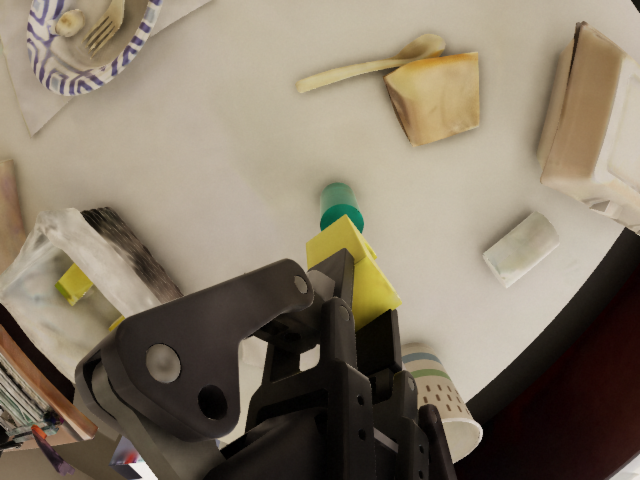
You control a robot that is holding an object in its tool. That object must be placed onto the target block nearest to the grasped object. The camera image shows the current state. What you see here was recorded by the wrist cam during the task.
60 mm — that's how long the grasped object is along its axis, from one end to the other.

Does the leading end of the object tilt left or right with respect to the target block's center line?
left

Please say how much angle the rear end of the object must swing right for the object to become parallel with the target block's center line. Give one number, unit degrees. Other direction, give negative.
-5

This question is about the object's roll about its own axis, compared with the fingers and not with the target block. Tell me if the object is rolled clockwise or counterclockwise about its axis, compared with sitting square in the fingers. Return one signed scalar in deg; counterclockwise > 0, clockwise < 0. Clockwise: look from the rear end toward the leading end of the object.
-1

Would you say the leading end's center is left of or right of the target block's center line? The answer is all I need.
left

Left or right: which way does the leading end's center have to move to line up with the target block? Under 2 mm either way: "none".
right

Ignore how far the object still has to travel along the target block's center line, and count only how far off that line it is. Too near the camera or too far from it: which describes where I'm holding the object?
Too far from it.

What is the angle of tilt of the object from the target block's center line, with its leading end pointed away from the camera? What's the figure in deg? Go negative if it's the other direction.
+1

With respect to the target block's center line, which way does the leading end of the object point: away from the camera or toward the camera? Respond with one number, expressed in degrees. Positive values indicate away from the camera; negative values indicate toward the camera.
+1

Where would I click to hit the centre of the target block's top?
x=342, y=225

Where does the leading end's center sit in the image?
x=340, y=247

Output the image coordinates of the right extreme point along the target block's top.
x=364, y=222

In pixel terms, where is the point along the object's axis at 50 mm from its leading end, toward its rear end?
x=353, y=288

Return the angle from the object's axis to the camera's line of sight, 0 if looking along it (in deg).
23°

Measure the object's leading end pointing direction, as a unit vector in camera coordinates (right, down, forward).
[-0.07, -0.35, 0.93]

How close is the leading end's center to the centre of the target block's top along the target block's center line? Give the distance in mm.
21.1 mm

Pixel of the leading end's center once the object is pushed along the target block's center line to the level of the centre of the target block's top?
x=338, y=233
